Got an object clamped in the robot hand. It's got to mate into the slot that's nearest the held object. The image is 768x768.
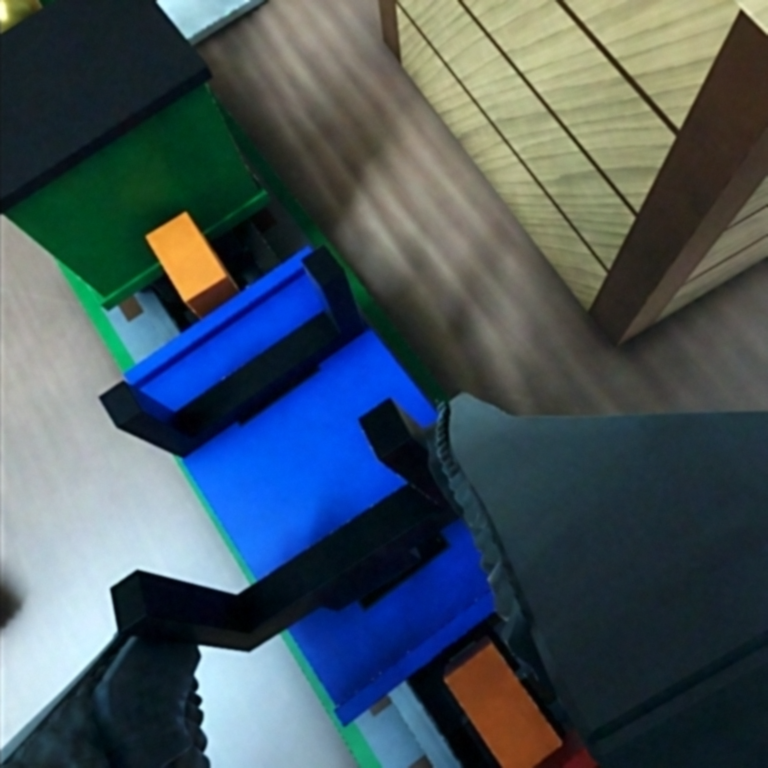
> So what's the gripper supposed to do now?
Swing the object's back end 20 deg right and 9 deg toward the bottom of the picture, pivoting on its leading end. Twist it 7 deg counterclockwise, as seen from its back end. Shift the object 1.8 mm right and 3.3 mm toward the top of the picture. Then slide it straight in.
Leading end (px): (376, 570)
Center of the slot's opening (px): (392, 556)
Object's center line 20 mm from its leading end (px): (327, 549)
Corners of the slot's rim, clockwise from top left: (340, 567), (418, 509), (444, 545), (365, 605)
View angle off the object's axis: 28 deg
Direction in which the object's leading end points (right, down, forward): [0.42, 0.41, 0.81]
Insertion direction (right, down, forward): [0.09, 0.28, 0.95]
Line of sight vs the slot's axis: 5 deg
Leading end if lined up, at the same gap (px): (385, 553)
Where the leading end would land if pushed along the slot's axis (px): (384, 571)
